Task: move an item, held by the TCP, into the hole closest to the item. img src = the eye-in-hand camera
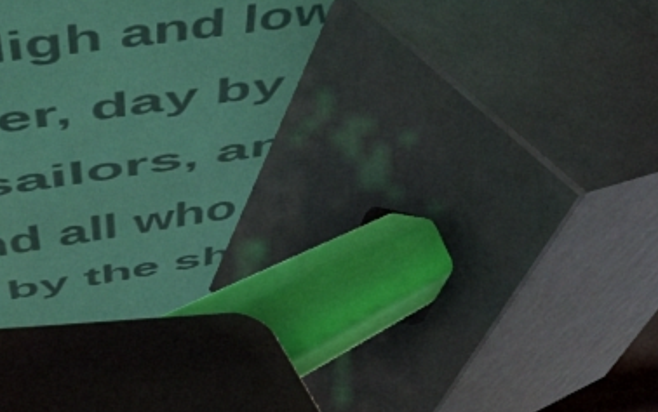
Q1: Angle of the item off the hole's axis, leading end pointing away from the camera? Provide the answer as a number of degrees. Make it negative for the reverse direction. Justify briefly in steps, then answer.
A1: Leading end at (412, 257)
10 mm back along its center line: (348, 290)
If it were straight, that would be at (338, 279)
The difference has a component of 5.9 px toward the camera
At about 8.44 px/mm, that's 5.9 / 8.44 = 0.7 mm
Its back end leans asin(0.7 / 10) = 4° that way, so its leading end points away from the camera
So: +4
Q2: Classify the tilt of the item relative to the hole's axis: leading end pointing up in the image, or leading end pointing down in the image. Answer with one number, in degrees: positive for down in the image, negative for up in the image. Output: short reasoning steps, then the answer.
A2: Leading end at (412, 257)
10 mm back along its center line: (348, 290)
If it were straight, that would be at (338, 279)
The difference has a component of 12.7 px down in the image
At about 11.79 px/mm, that's 12.7 / 11.79 = 1.1 mm
Its back end leans asin(1.1 / 10) = 6° that way, so its leading end points up in the image
So: -6
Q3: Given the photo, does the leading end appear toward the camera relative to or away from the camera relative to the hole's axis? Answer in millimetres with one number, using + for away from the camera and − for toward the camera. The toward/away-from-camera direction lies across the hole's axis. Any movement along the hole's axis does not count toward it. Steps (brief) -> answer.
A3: Leading end at (412, 257), hole at (394, 266)
Gap along the axis ≈ 5.5 mm
Pushed straight in, it lands at (448, 246)
Its miss has a component of 57.7 px toward the camera
Scale that way ≈ 7.96 px/mm
Offset = 57.7 / 7.96 = 7.2 mm
So: -7.2
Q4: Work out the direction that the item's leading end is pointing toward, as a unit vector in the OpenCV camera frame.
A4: [0.62, -0.32, 0.71]
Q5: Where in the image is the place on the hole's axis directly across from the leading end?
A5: (357, 277)
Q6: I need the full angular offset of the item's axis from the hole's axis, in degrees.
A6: 7°
